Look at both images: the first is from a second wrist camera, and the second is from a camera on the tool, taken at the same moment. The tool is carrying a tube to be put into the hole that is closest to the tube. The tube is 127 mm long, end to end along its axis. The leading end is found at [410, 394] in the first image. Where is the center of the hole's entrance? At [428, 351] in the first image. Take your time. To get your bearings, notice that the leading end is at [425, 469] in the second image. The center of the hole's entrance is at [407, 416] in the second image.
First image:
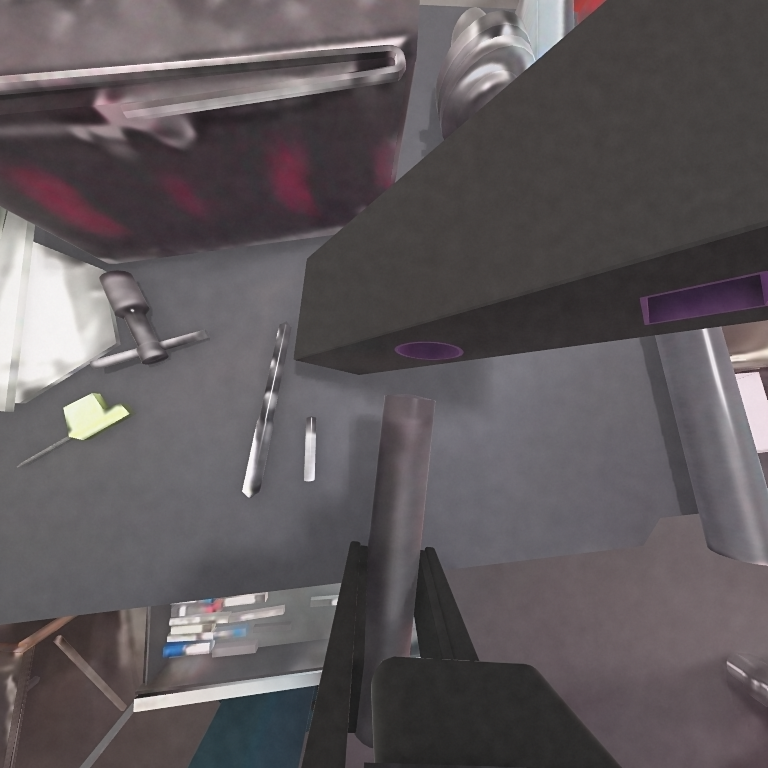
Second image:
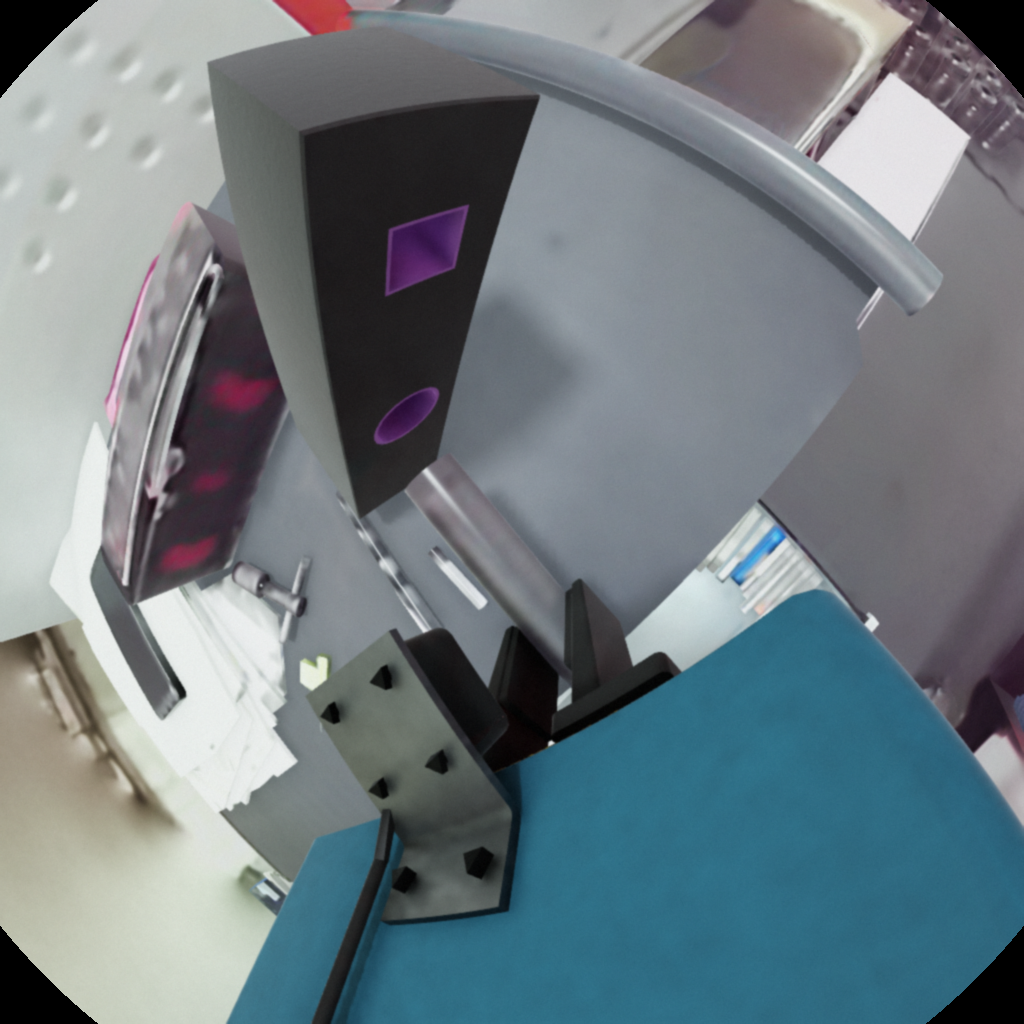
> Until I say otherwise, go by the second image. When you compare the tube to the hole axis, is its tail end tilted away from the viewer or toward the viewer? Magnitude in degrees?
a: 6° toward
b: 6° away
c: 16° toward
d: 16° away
b

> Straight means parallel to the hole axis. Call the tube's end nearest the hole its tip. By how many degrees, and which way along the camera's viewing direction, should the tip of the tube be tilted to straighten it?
6° away from the camera

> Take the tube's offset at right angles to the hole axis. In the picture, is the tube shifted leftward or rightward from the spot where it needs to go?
It's shifted leftward.

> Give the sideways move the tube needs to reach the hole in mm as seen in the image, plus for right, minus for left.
+6.3 mm

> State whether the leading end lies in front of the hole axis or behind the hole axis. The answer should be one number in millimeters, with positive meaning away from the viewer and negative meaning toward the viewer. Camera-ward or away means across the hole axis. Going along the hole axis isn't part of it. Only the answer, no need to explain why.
2.2
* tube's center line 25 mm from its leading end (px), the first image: [403, 455]
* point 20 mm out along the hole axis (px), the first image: [425, 398]
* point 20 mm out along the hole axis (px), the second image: [440, 459]
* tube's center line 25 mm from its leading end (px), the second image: [471, 526]
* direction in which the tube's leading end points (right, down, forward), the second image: [-0.63, -0.77, -0.02]
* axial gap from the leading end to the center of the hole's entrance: 18.7 mm
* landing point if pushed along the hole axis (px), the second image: [394, 429]
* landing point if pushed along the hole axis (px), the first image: [413, 350]

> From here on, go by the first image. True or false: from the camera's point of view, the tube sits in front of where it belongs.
True

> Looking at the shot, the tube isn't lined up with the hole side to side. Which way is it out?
Left

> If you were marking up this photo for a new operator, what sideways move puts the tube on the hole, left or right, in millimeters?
Right, 6.5 mm
